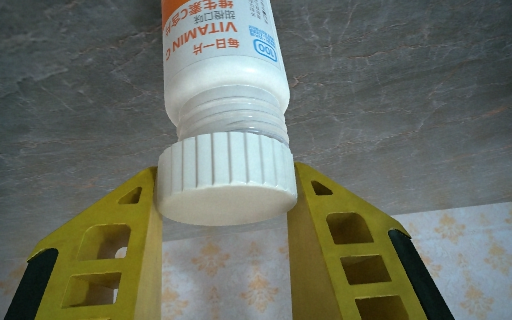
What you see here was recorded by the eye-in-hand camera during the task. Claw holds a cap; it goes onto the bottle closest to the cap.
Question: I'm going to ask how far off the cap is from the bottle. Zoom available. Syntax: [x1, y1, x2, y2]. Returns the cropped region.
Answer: [120, 40, 390, 310]
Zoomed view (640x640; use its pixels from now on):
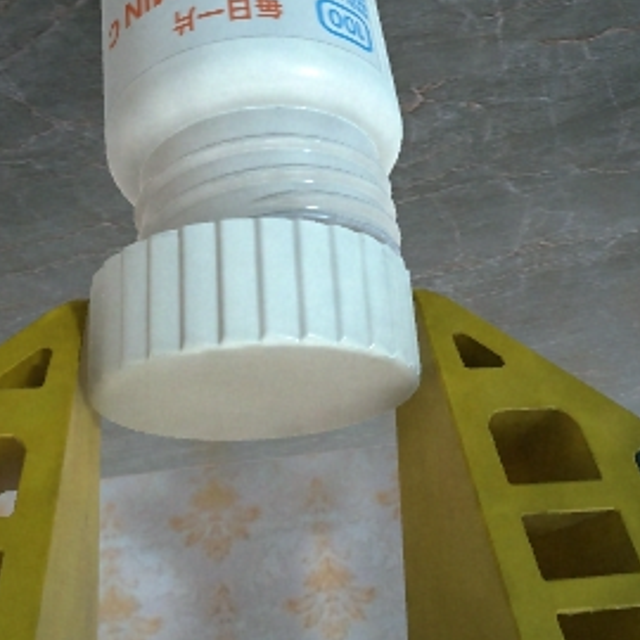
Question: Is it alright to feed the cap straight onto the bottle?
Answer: Not yet. Swing the cap's tail end 4° right, pivoting on its leading end. Move the cap 0.003 m right and 0.003 m away from the camera. Then push it straight on.
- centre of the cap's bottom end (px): (253, 294)
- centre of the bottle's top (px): (273, 284)
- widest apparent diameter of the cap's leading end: 318 px
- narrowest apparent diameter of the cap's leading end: 130 px
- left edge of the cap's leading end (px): (94, 304)
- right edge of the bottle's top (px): (402, 269)
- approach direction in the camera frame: [-0.14, -0.90, 0.41]
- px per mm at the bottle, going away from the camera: 3.0
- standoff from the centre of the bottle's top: 0.003 m
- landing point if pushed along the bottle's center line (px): (251, 276)
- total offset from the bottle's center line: 0.004 m
